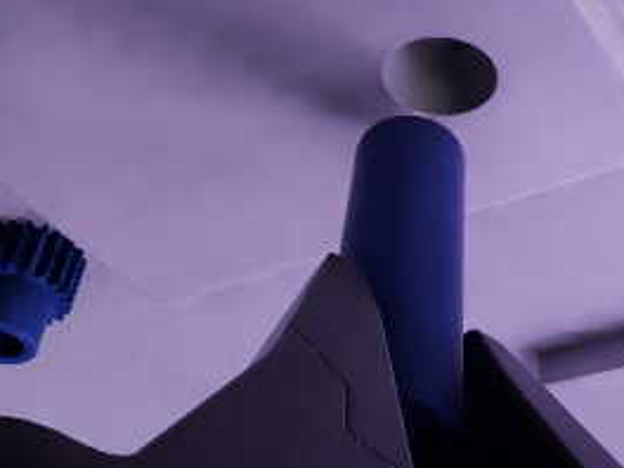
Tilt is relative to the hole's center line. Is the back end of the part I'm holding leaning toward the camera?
Yes.

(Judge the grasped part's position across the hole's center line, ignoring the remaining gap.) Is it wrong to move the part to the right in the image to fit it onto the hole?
No

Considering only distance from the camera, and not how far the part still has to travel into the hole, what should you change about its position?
Move it closer to the camera

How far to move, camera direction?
7 mm toward the camera.
